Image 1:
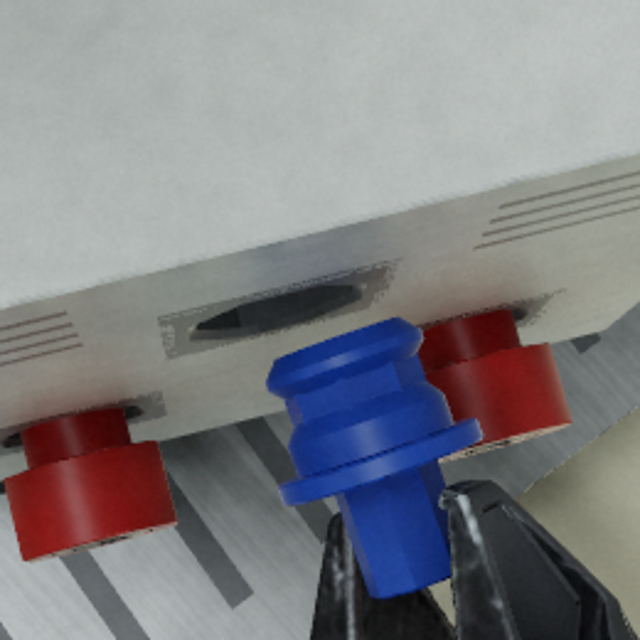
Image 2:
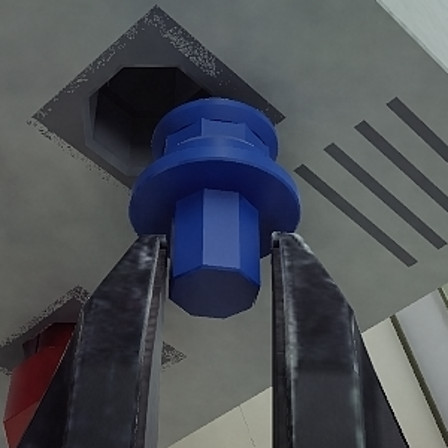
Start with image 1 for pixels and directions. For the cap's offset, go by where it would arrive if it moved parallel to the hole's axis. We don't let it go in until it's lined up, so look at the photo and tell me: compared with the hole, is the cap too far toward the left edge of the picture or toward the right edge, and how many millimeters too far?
Toward the right edge, 5.9 mm

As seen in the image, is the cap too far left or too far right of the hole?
Too far right

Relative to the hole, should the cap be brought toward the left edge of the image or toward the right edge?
It should be brought toward the left edge.

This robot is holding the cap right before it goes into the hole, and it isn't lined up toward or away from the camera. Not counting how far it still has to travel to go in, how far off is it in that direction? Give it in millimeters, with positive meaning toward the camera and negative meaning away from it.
+7.7 mm

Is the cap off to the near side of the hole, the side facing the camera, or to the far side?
near

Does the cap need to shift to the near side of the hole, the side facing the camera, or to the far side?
far

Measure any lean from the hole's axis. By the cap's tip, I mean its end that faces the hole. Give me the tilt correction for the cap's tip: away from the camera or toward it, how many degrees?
Away from the camera, 7°

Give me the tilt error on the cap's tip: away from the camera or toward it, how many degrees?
Toward the camera, 7°

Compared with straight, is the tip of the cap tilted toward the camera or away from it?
The tip is tilted 7° toward the camera.

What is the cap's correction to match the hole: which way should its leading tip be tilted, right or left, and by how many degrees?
Right, 5 degrees

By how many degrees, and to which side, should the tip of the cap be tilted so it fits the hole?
5° to the right

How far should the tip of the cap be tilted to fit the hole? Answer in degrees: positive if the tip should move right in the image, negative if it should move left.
+5°
